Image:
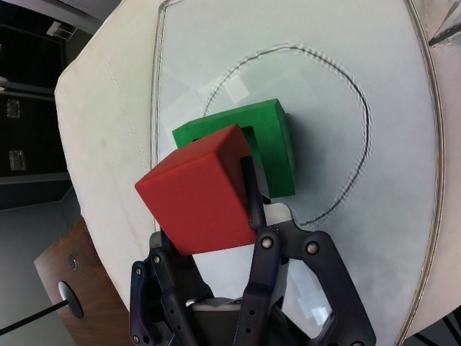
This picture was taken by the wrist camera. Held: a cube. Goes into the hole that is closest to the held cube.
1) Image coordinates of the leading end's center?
(220, 170)
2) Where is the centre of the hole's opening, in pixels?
(229, 163)
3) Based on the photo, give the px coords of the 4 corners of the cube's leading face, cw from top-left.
(173, 150), (238, 121), (269, 190), (206, 208)
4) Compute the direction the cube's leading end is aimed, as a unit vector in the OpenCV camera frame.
[0.21, -0.44, 0.87]
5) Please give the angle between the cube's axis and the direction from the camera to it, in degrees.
30°
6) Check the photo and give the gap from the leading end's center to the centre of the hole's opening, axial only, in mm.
32.4 mm
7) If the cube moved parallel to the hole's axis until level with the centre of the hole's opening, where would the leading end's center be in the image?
(231, 153)
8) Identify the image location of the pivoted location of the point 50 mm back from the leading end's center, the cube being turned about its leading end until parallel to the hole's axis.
(192, 213)
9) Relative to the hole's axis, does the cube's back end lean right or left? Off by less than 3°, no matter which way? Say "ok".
ok
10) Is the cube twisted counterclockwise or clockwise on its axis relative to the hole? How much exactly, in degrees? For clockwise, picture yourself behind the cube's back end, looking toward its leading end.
Counterclockwise, 9°
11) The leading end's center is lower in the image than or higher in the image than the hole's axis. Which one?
Higher
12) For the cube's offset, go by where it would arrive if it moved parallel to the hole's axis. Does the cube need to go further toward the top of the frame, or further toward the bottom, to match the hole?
Further toward the bottom
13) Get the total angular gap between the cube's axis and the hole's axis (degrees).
1°
